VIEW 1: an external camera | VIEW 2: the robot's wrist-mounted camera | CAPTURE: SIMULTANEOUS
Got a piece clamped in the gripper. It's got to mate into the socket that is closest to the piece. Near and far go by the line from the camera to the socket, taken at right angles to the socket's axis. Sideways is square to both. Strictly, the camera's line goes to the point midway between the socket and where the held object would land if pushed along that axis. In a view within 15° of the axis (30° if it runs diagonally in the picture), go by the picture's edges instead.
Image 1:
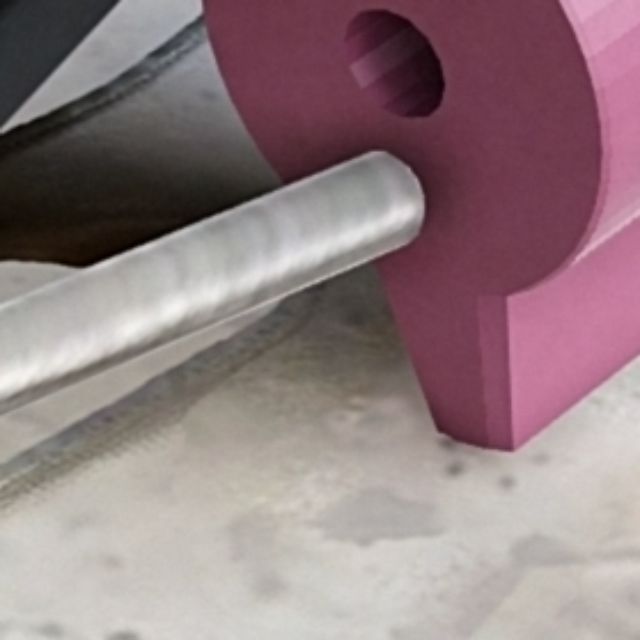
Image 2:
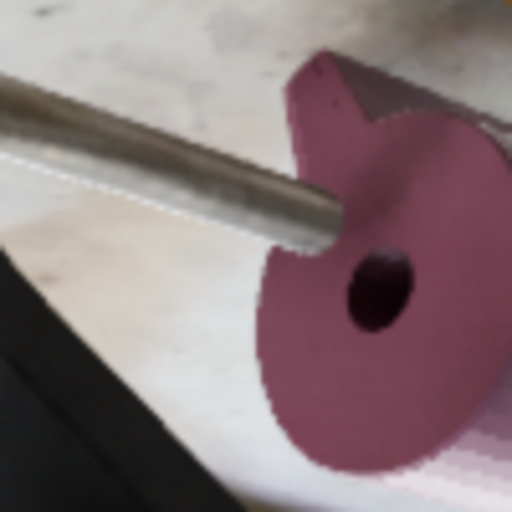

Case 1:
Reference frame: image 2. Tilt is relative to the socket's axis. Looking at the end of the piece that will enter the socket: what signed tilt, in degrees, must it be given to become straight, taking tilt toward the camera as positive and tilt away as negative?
11°
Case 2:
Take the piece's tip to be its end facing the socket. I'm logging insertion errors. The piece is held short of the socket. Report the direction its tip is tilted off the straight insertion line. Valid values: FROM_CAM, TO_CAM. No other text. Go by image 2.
FROM_CAM
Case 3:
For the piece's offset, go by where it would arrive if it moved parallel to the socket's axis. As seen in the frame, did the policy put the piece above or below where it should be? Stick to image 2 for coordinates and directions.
Above
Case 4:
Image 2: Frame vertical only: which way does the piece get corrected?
Toward the bottom
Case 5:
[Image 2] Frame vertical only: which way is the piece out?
Toward the top
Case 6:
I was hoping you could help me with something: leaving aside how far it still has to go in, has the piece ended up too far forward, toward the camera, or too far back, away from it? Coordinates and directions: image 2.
back
